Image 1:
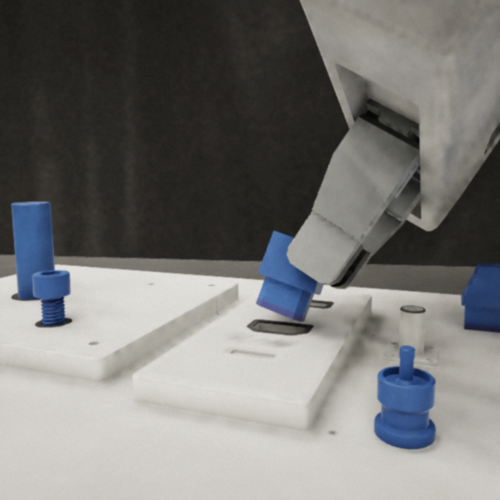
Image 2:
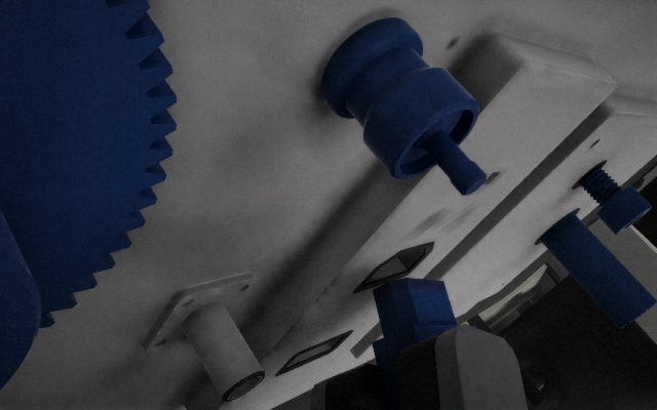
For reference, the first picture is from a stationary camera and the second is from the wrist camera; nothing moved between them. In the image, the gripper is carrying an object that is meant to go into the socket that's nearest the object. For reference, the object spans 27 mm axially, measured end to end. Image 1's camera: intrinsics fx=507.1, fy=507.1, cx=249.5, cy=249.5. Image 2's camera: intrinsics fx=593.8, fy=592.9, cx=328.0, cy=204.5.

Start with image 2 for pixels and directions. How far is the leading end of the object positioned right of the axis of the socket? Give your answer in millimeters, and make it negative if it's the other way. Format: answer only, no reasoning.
-0.3
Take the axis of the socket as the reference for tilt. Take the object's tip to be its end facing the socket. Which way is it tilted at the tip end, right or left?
right
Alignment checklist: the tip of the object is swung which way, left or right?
right
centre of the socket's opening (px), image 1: [278, 327]
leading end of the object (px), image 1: [278, 312]
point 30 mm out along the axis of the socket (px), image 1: [279, 244]
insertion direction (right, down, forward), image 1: [0.00, 0.99, 0.15]
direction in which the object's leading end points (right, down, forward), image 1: [-0.35, 0.94, -0.01]
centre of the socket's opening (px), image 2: [398, 265]
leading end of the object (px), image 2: [412, 285]
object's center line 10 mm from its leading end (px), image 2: [424, 329]
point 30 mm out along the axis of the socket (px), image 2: [486, 379]
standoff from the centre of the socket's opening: 5.3 mm
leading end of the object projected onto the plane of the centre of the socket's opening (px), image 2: [398, 267]
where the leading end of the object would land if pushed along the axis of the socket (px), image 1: [278, 327]
